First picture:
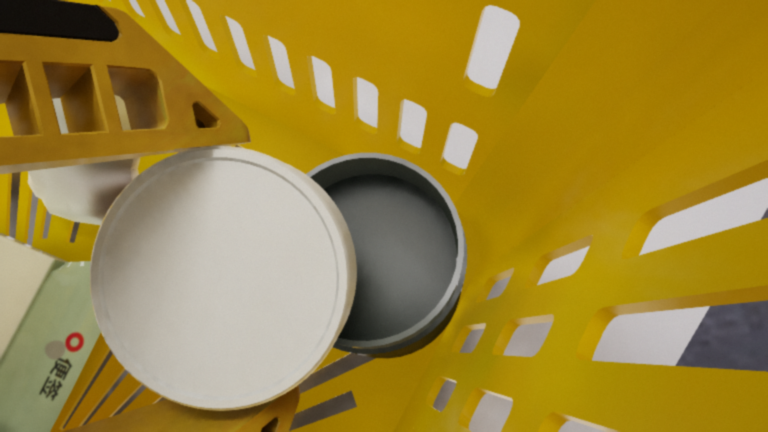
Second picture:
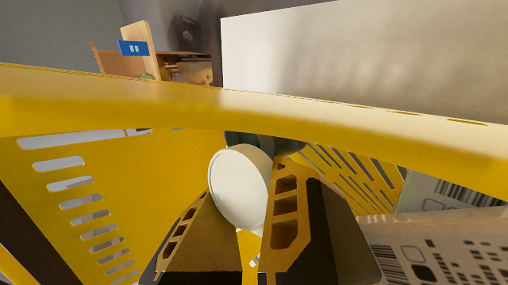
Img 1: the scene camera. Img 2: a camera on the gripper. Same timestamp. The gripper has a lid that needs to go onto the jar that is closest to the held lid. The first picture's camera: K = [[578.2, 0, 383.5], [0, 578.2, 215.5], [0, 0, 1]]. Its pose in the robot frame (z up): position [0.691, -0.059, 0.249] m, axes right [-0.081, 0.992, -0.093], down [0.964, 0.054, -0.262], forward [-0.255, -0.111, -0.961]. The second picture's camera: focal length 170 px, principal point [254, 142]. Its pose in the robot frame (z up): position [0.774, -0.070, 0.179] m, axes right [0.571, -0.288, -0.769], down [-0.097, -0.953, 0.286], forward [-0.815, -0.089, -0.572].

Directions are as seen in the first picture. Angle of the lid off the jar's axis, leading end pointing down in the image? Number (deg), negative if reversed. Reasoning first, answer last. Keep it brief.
Leading end at [238, 271]
10 mm back along its center line: [225, 276]
If it were straight, that would be at [223, 263]
The difference has a component of 12.1 px down in the image
At about 4.66 px/mm, that's 12.1 / 4.66 = 2.6 mm
Its back end leans asin(2.6 / 10) = 15° that way, so its leading end points up in the image
So: -15
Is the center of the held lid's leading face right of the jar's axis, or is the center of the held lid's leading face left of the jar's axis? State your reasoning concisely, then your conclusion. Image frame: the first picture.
Leading end at [238, 271], jar at [363, 245]
Gap along the axis ≈ 9.1 mm
Pushed straight on, it lands at [251, 278]
Its miss has a component of 111.6 px left
Scale that way ≈ 4.03 px/mm
Offset = 111.6 / 4.03 = 27.7 mm
So: Left
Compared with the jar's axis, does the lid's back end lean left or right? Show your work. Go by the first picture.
Leading end at [238, 271]
10 mm back along its center line: [225, 276]
If it were straight, that would be at [223, 263]
The difference has a component of 2.5 px right
At about 4.56 px/mm, that's 2.5 / 4.56 = 0.5 mm
Its back end leans asin(0.5 / 10) = 3° that way, so its leading end points left
So: Right
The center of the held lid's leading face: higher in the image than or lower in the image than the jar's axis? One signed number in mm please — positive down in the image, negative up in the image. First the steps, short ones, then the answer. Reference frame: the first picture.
Leading end at [238, 271], jar at [363, 245]
Gap along the axis ≈ 9.1 mm
Pushed straight on, it lands at [251, 278]
Its miss has a component of 30.8 px down in the image
Scale that way ≈ 4.04 px/mm
Offset = 30.8 / 4.04 = 7.6 mm
So: +7.6
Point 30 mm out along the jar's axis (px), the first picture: [344, 212]
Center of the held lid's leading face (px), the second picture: [249, 181]
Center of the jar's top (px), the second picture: [241, 142]
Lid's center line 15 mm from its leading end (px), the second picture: [233, 190]
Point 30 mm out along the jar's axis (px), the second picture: [204, 155]
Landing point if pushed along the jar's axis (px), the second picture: [258, 176]
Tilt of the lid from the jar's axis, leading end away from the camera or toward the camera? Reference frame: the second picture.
Away
